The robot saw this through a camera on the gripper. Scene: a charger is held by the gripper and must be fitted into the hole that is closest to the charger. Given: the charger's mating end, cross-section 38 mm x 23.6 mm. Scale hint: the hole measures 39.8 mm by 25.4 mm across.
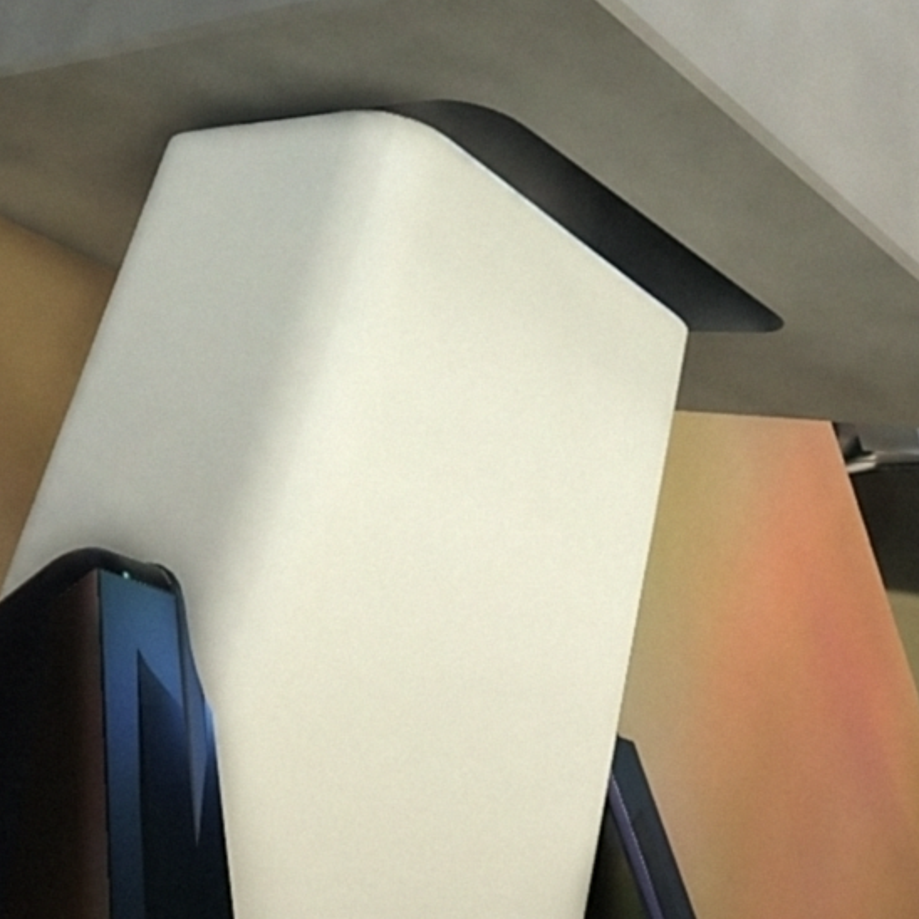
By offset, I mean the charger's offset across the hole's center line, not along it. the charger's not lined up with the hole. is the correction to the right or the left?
to the right

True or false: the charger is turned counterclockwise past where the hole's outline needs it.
False
